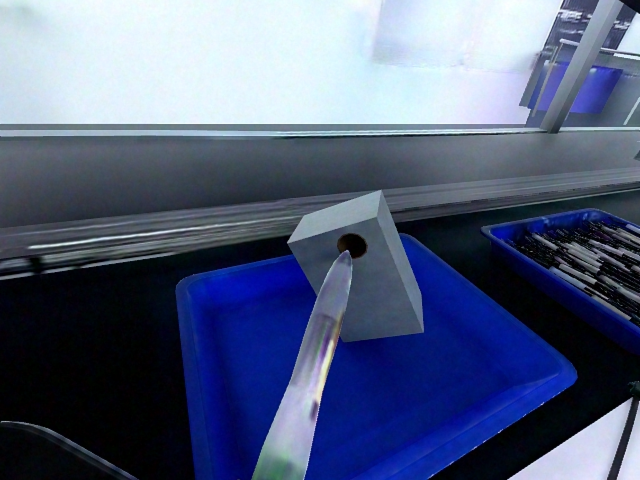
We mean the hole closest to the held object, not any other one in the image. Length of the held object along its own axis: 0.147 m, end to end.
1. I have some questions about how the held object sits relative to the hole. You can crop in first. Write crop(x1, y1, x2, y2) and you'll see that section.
crop(280, 210, 390, 320)
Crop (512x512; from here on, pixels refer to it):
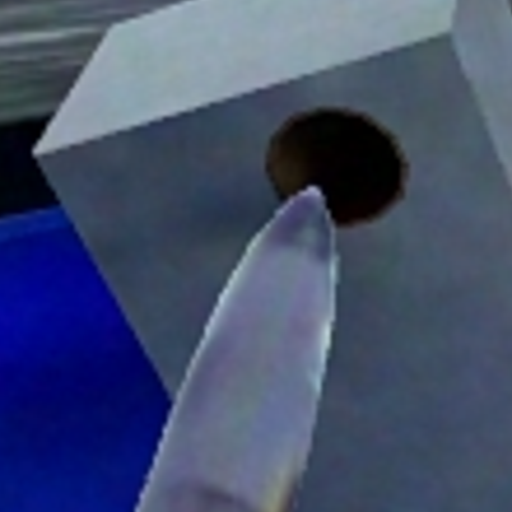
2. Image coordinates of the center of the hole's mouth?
(336, 168)
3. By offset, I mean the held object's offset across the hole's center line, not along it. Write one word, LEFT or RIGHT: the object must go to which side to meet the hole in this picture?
RIGHT
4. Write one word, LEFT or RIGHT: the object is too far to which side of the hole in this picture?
LEFT
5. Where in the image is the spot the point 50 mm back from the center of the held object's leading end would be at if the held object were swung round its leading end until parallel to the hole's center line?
(231, 472)
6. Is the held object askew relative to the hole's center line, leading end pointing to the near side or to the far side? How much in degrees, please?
Far side, 1°
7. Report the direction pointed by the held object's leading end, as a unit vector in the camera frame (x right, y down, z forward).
[0.24, -0.49, 0.84]
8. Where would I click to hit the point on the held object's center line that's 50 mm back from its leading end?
(231, 464)
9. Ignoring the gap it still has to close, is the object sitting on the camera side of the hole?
No
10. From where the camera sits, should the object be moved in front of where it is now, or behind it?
in front
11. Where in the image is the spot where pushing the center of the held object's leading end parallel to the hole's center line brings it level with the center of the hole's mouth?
(317, 180)
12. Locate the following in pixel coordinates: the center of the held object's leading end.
(313, 193)
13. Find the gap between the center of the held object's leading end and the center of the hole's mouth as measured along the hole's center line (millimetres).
3.1 mm
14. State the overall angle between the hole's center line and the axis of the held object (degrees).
1°
